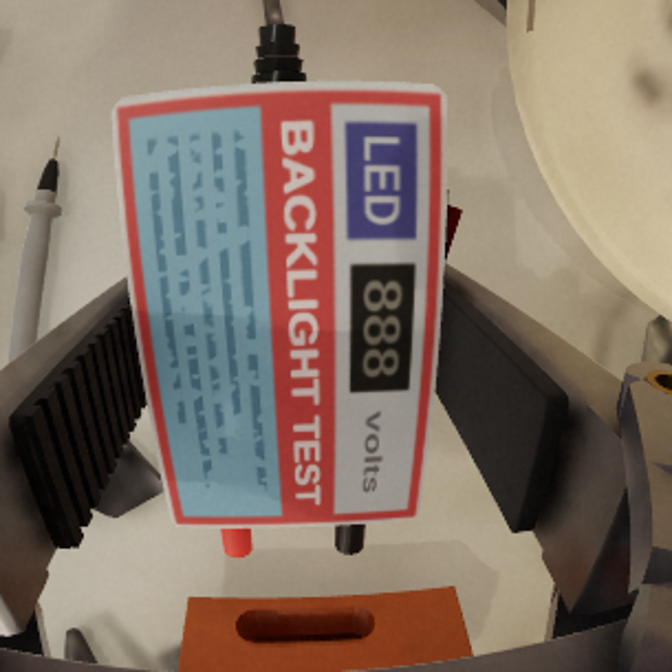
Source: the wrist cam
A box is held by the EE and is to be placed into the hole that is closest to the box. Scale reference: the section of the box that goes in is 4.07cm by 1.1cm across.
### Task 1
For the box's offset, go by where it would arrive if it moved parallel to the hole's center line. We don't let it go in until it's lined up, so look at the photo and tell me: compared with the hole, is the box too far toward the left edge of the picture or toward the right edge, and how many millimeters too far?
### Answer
Toward the left edge, 3 mm
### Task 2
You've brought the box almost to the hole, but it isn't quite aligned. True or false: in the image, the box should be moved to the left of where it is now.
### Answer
False
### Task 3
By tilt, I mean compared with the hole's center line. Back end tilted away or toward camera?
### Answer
away
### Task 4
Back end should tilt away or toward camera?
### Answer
toward
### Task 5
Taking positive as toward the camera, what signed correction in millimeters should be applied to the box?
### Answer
+9 mm
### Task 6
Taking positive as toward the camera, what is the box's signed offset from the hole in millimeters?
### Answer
-9 mm
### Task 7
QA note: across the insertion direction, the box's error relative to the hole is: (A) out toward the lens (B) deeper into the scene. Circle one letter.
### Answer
B
